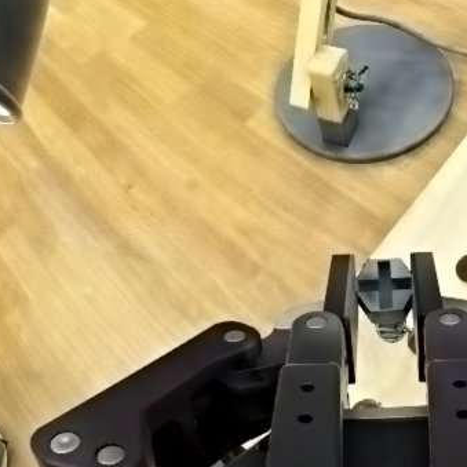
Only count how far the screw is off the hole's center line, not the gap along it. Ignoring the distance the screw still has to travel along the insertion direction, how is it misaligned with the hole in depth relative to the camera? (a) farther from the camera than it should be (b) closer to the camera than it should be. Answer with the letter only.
b
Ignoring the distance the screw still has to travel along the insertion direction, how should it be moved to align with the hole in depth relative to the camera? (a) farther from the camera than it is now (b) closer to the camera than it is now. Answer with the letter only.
a
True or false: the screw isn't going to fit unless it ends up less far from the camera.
False
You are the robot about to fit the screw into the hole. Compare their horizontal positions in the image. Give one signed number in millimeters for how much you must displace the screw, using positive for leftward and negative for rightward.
-12.3 mm
